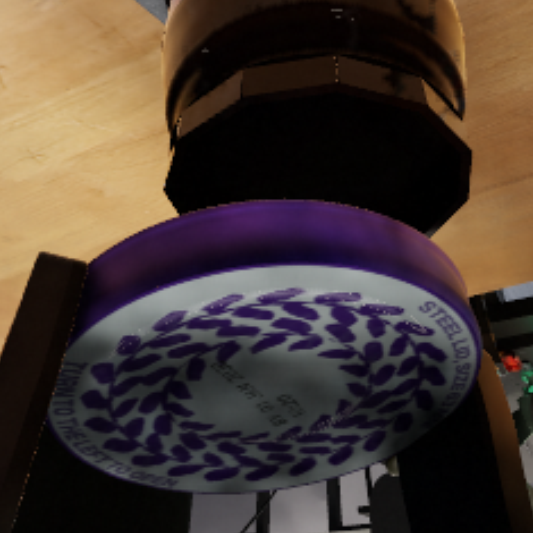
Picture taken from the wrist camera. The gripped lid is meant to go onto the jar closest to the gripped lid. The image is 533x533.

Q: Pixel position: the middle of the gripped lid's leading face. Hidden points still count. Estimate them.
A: (265, 347)

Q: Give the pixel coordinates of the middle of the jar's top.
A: (318, 195)

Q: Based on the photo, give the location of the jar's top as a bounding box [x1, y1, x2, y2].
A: [165, 83, 472, 269]

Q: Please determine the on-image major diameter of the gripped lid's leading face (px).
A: 423

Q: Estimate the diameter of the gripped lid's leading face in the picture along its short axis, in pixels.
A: 243

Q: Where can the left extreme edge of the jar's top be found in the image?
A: (165, 198)

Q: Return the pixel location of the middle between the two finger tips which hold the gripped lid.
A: (270, 294)

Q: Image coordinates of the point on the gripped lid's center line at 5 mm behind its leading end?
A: (268, 376)

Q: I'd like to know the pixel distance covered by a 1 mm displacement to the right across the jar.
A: 5.1

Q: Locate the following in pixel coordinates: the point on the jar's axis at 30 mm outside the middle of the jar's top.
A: (326, 349)

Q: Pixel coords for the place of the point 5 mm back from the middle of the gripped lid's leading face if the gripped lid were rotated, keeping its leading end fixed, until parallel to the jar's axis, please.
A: (265, 379)

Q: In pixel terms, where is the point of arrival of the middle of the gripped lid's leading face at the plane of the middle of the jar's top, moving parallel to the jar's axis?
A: (268, 200)

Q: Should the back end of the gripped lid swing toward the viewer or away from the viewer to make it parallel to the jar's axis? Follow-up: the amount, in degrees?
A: 11° away

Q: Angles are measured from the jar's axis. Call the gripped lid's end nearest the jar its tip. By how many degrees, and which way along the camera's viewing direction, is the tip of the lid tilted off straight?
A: 11° away from the camera

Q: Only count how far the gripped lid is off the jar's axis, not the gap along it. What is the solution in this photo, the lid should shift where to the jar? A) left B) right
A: B

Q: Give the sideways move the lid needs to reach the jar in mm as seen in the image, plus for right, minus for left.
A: +10 mm

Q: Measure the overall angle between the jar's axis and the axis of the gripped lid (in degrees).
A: 13
